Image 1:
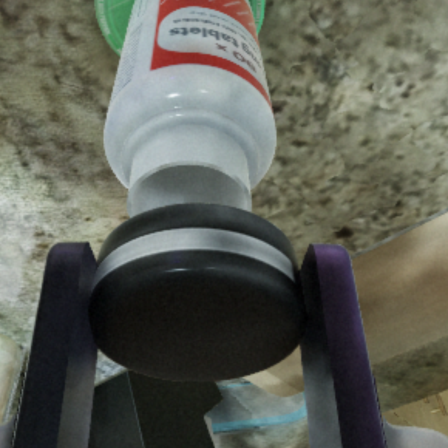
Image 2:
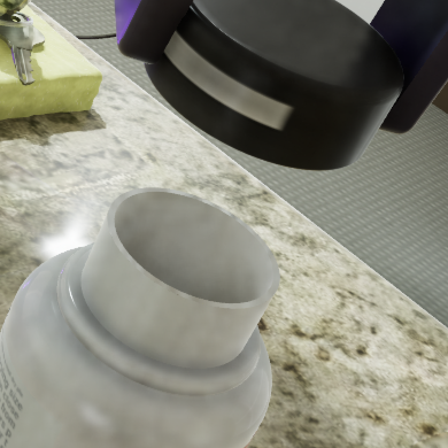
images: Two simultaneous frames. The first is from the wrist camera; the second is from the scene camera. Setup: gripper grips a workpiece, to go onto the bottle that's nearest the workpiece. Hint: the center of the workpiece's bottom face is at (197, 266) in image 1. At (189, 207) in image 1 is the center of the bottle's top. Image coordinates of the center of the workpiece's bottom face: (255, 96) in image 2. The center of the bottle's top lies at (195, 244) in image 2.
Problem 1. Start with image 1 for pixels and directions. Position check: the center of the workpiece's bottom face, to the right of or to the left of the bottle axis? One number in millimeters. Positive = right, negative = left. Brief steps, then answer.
Leading end at (197, 266), bottle at (189, 207)
Gap along the axis ≈ 24.7 mm
Pushed straight on, it lands at (197, 179)
Its miss has a component of 7.6 px right
Scale that way ≈ 4.04 px/mm
Offset = 7.6 / 4.04 = 1.9 mm
Answer: 1.9
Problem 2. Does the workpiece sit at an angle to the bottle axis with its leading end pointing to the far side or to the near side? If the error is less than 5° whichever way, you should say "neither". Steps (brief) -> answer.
Leading end at (197, 266)
10 mm back along its center line: (197, 313)
If it were straight, that would be at (197, 312)
The difference has a component of 1.3 px to the far side
At about 3.06 px/mm, that's 1.3 / 3.06 = 0.4 mm
Its back end leans asin(0.4 / 10) = 2° that way, so its leading end points to the near side
Answer: neither
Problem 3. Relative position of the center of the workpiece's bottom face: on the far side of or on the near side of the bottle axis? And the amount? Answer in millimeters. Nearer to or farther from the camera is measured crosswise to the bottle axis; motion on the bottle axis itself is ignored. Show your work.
Image 1: leading end at (197, 266), bottle at (189, 207)
Image 2: leading end at (255, 96), bottle at (195, 244)
Let g be the gap along the axis, d the offset away from image 1's camera, and s the offset to the right in image 1
s ≈ 1.9 mm
In image 1 it looks 11.6 mm out along the axis: 0.74 g + 0.67 d - 0.01 s = 11.6
In image 2 it looks 26.2 mm out along the axis: 0.85 g - 0.48 d + 0.21 s = 26.2
Solving: g = 24.7 mm, d = -10.0 mm
Answer: Near side, 10.0 mm
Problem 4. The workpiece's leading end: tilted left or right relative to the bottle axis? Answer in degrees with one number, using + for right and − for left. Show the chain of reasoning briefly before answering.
Leading end at (197, 266)
10 mm back along its center line: (197, 313)
If it were straight, that would be at (197, 312)
The difference has a component of 0.9 px left
At about 5.36 px/mm, that's 0.9 / 5.36 = 0.2 mm
Its back end leans asin(0.2 / 10) = 1° that way, so its leading end points right
Answer: 1
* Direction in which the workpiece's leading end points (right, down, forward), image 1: [0.00, -0.61, 0.79]
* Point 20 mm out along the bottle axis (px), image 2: (243, 148)
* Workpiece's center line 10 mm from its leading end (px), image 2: (280, 44)
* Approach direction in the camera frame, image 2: [-0.36, 0.76, 0.54]
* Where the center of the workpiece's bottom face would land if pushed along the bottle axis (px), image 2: (197, 212)
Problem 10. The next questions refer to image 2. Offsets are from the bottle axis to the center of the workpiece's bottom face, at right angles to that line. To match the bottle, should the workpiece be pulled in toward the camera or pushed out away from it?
Pulled in
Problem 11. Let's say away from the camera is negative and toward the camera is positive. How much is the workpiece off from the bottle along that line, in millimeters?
-9.8 mm
